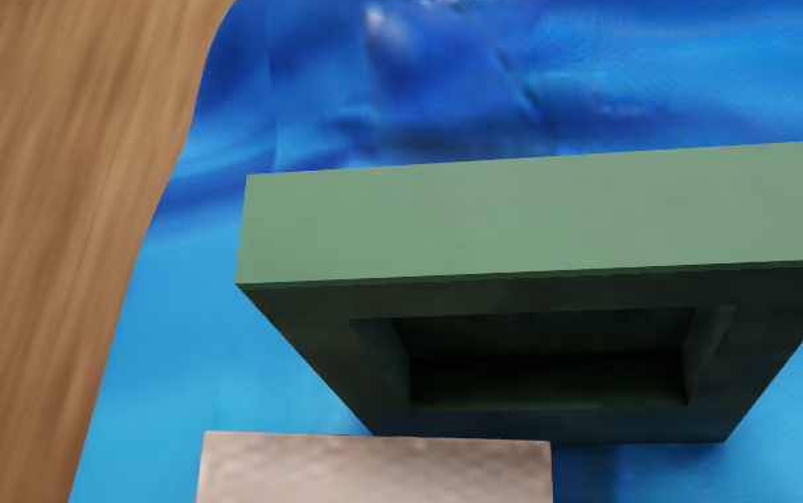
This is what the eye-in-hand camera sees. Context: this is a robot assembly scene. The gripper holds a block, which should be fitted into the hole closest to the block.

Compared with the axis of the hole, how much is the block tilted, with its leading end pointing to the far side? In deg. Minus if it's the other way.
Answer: 0
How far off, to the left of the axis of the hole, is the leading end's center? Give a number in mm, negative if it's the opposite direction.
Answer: 31.2
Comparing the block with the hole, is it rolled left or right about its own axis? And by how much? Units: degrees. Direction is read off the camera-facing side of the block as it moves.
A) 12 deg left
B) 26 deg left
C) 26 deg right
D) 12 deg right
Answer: D
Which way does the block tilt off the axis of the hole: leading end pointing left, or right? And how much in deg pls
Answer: 0 deg
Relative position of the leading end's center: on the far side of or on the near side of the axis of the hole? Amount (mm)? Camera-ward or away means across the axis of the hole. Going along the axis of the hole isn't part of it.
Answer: Far side, 19.4 mm
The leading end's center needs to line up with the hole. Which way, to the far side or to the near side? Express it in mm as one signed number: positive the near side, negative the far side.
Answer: 19.4
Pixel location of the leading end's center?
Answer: (376, 466)
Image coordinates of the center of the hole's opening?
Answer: (541, 369)
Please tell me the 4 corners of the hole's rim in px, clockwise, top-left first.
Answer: (346, 318), (737, 304), (686, 406), (408, 412)
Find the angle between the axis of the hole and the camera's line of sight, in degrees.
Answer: 74 deg
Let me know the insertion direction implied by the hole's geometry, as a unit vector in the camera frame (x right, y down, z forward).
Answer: [0.01, -0.91, 0.42]
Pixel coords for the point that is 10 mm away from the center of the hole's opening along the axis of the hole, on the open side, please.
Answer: (543, 423)
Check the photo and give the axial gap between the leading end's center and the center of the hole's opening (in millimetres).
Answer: 14.2 mm
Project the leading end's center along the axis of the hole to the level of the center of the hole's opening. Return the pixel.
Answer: (378, 395)
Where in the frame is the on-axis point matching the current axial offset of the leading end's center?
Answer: (544, 447)
